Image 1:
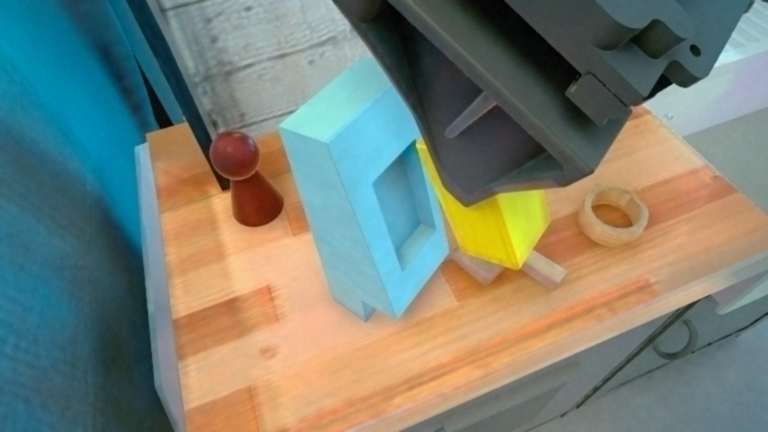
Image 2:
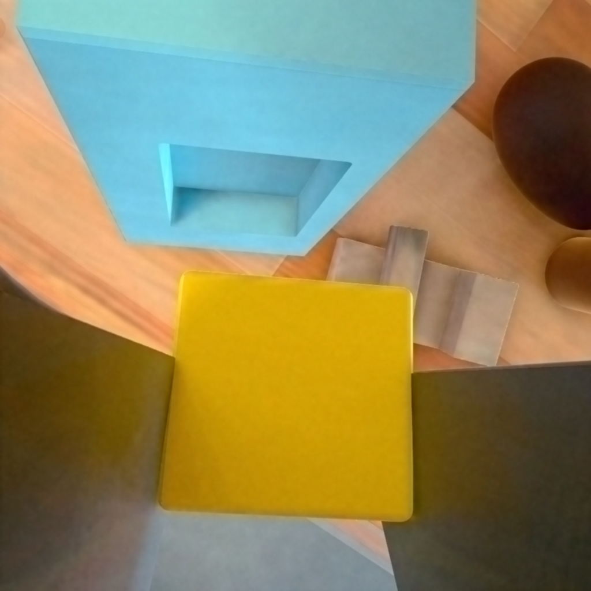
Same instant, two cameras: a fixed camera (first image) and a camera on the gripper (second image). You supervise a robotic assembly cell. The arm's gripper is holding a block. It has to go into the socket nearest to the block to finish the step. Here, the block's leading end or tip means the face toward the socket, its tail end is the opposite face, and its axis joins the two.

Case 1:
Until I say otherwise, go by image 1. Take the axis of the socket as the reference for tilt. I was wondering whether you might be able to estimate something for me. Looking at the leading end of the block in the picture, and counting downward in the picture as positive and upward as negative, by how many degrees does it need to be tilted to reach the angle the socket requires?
-5°
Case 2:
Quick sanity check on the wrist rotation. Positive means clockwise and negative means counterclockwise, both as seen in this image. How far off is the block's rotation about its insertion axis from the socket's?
-3°
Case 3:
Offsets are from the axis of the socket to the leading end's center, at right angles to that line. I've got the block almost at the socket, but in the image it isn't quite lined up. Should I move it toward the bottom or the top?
bottom
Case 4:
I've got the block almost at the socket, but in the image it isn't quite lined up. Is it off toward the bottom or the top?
top
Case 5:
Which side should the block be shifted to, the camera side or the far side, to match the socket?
The far side, 16.7 mm.
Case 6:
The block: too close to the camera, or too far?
Too close
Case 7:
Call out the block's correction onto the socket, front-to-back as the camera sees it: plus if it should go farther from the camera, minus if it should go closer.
+16.7 mm
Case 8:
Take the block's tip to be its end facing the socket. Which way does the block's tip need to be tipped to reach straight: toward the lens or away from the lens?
Toward the lens, by 8°.
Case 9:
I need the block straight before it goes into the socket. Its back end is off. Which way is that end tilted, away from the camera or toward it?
Toward the camera.
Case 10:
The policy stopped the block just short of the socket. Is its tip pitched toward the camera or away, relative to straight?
Its tip is pitched away from the camera.
